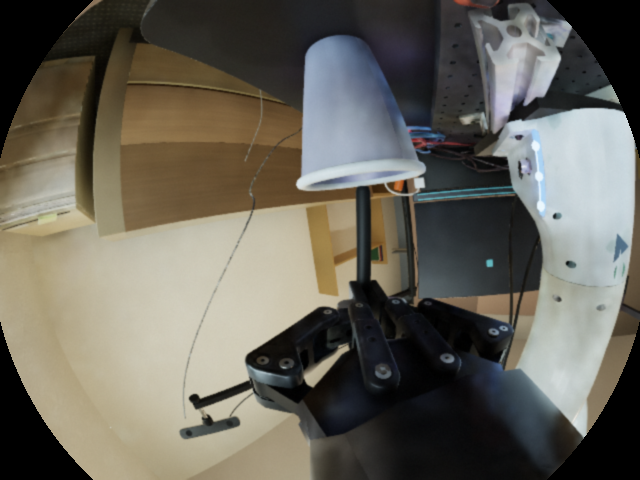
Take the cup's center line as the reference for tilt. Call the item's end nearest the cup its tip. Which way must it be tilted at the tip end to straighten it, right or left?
left

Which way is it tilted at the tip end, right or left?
right

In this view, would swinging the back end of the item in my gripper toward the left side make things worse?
Yes
